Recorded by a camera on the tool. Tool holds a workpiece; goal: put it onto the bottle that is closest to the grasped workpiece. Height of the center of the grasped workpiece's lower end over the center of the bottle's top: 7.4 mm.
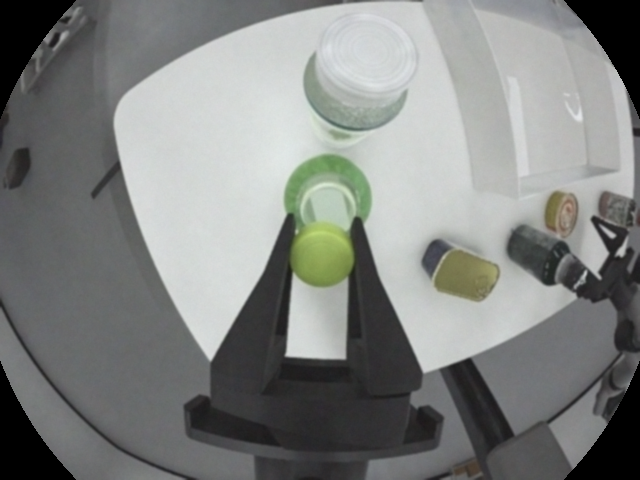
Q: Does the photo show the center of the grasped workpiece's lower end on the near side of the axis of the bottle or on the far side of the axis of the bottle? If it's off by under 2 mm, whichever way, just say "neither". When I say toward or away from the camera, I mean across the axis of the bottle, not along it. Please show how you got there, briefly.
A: Leading end at (322, 250), bottle at (328, 214)
Gap along the axis ≈ 7.4 mm
Pushed straight on, it lands at (322, 245)
Its miss has a component of 30.6 px to the far side
Scale that way ≈ 1.88 px/mm
Offset = 30.6 / 1.88 = 16.3 mm
Answer: far side
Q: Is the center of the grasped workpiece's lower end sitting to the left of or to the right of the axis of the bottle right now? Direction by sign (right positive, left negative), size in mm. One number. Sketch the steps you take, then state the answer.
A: Leading end at (322, 250), bottle at (328, 214)
Gap along the axis ≈ 7.4 mm
Pushed straight on, it lands at (322, 245)
Its miss has a component of 6.7 px left
Scale that way ≈ 1.96 px/mm
Offset = 6.7 / 1.96 = 3.4 mm
Answer: -3.4
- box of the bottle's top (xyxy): [302, 189, 353, 238]
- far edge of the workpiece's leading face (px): (323, 277)
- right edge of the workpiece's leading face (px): (352, 250)
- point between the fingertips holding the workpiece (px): (323, 218)
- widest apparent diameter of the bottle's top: 51 px
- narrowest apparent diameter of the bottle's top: 49 px
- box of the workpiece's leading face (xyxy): [291, 221, 352, 277]
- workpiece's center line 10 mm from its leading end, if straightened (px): (322, 258)
